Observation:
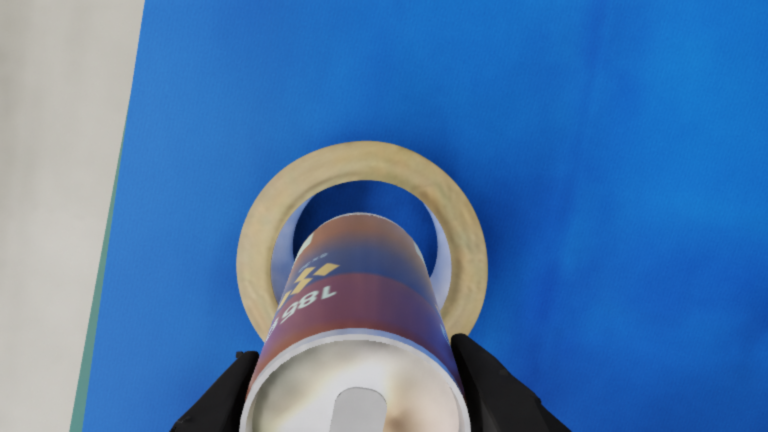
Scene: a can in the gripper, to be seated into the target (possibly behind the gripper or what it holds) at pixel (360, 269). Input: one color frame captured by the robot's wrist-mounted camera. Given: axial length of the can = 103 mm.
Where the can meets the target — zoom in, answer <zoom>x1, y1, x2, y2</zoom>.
<zoom>200, 32, 600, 432</zoom>
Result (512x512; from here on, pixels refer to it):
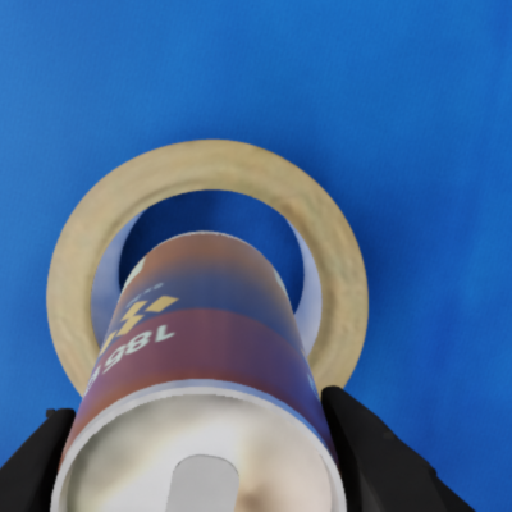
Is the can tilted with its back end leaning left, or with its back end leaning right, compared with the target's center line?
right
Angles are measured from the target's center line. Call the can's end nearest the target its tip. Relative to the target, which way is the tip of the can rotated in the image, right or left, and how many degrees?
Left, 2 degrees
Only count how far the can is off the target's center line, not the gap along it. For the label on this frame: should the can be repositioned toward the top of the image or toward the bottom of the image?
Bottom
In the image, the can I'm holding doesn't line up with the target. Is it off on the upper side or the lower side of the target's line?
upper
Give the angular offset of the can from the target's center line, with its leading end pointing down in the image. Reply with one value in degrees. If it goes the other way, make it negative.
-8
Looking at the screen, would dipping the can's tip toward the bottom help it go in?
Yes
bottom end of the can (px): (205, 307)
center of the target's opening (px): (206, 303)
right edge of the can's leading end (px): (284, 307)
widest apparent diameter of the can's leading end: 159 px
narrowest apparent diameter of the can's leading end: 149 px
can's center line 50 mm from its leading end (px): (203, 380)
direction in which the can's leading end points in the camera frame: [-0.03, -0.26, 0.97]
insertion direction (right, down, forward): [-0.01, -0.12, 0.99]
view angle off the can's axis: 21°
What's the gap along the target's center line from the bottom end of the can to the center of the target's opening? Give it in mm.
Hard to tell from nearly end-on: probably 0 to 23 mm. A side view would help.
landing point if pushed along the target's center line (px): (206, 300)
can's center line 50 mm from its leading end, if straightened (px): (197, 353)
